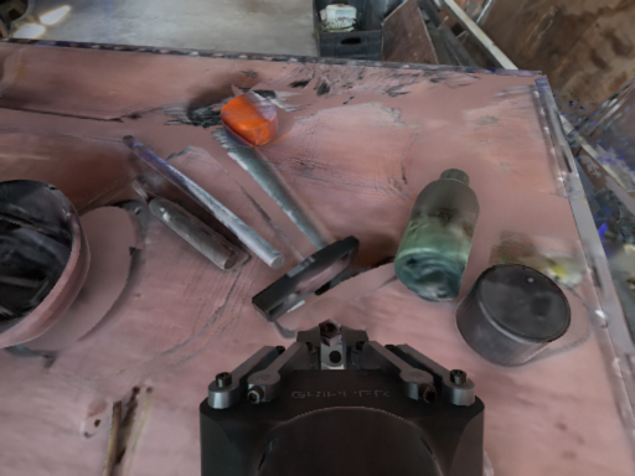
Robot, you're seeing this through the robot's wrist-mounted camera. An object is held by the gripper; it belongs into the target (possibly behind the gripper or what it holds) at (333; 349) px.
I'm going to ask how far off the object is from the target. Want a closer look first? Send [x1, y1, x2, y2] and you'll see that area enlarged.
[250, 280, 380, 410]
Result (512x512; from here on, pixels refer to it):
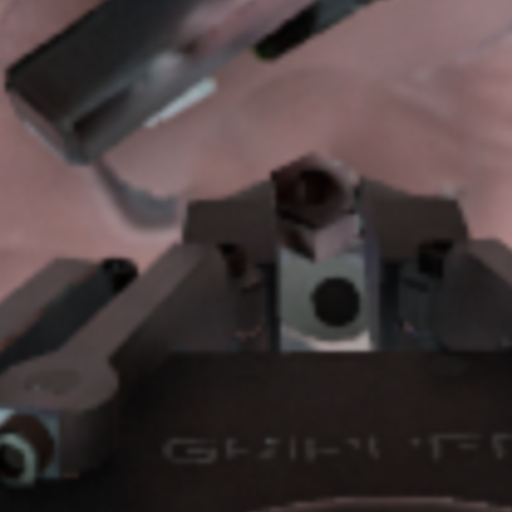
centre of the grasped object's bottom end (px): (313, 225)
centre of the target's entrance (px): (329, 273)
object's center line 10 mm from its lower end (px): (314, 187)
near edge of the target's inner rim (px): (323, 341)
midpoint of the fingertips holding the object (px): (313, 186)
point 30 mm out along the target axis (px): (336, 213)
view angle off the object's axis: 36°
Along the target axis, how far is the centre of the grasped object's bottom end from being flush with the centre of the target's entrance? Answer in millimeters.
Hard to tell from this far: roughly 18 to 46 mm. A closer look would help.
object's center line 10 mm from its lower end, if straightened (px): (315, 202)
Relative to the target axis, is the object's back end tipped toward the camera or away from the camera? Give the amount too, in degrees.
away, 15°
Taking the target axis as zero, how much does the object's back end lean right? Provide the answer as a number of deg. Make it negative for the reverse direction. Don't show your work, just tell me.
-2
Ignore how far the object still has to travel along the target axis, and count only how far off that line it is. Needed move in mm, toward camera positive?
-4.1 mm
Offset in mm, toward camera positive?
4.1 mm
